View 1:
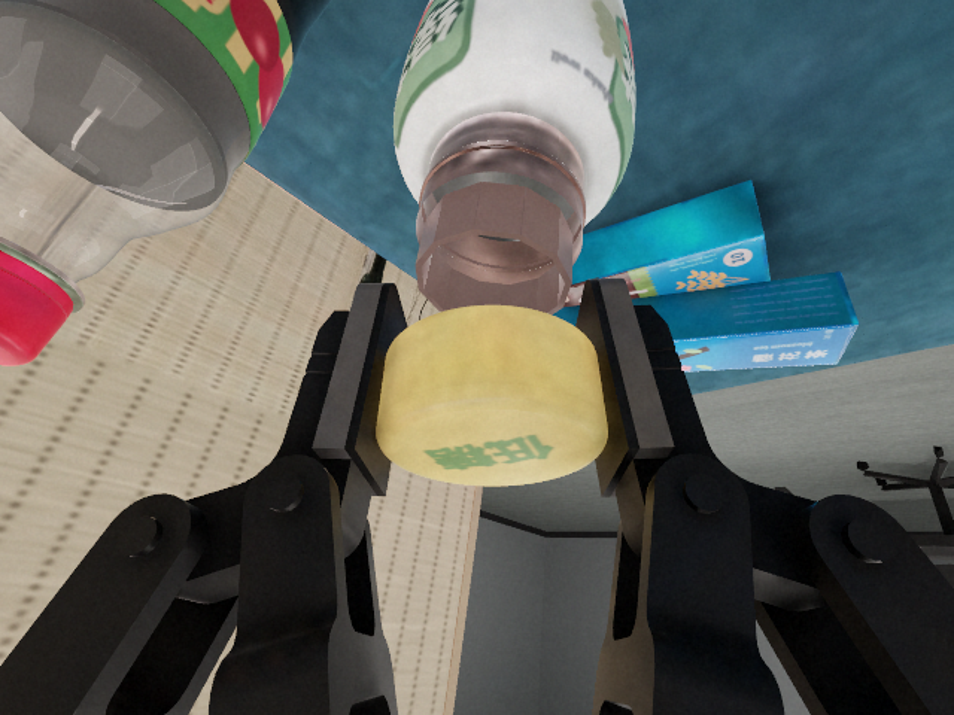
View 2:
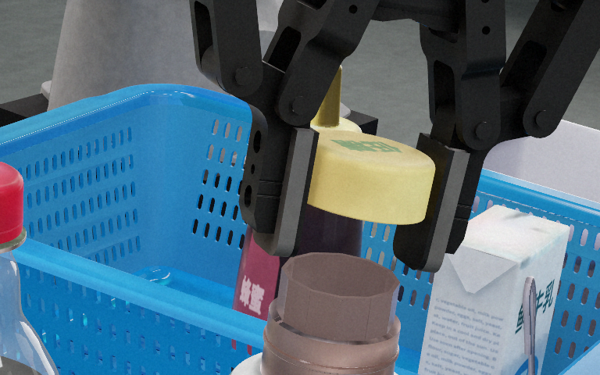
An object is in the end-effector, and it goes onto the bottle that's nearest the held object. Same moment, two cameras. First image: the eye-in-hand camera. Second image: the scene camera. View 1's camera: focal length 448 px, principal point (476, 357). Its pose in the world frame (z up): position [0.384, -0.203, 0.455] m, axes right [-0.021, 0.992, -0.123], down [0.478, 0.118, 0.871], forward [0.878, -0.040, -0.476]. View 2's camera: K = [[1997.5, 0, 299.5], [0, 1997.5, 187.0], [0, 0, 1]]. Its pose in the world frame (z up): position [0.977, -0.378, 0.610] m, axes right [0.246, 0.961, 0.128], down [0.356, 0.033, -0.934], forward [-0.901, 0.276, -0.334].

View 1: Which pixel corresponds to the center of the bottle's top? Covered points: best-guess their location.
(491, 286)

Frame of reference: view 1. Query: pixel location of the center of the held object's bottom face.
(490, 371)

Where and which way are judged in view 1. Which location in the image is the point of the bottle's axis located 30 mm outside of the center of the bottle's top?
(474, 412)

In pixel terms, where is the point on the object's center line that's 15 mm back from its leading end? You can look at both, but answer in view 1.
(491, 443)

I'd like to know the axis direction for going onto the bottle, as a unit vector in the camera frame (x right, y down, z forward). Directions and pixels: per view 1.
[0.12, -0.87, 0.48]

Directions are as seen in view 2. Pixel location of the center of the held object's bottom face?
(356, 202)

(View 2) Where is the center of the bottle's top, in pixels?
(340, 274)

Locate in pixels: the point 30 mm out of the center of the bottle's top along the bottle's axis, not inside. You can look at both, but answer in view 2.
(354, 178)

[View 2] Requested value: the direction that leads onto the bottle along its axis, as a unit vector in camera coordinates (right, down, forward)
[-0.13, 0.93, 0.33]

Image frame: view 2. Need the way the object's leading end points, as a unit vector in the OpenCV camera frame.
[-0.21, 0.95, 0.22]

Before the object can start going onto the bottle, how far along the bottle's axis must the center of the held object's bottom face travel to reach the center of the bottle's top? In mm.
21.9 mm

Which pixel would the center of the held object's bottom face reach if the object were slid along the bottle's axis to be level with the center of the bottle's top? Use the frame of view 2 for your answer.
(345, 272)

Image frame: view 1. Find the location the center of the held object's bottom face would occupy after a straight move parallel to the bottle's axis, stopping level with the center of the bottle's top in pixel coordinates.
(501, 282)

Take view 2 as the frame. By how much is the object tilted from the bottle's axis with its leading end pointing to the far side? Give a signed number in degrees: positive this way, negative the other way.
-6.6

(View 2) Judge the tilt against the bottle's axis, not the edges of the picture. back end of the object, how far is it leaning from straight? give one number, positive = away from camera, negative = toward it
+6.6°

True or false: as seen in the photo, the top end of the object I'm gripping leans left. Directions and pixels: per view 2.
False

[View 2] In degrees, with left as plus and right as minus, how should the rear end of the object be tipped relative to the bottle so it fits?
+4.3°

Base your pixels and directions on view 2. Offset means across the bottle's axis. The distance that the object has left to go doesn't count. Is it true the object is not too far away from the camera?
No

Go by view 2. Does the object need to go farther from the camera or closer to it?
Closer to the camera, by 2.5 mm.

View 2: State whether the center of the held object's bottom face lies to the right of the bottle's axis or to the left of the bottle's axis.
Right

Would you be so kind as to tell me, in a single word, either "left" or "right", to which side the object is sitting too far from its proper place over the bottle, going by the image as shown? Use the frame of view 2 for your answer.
right

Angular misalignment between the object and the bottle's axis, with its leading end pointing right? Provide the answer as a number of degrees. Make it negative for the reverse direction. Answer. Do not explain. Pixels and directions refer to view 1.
-6.1
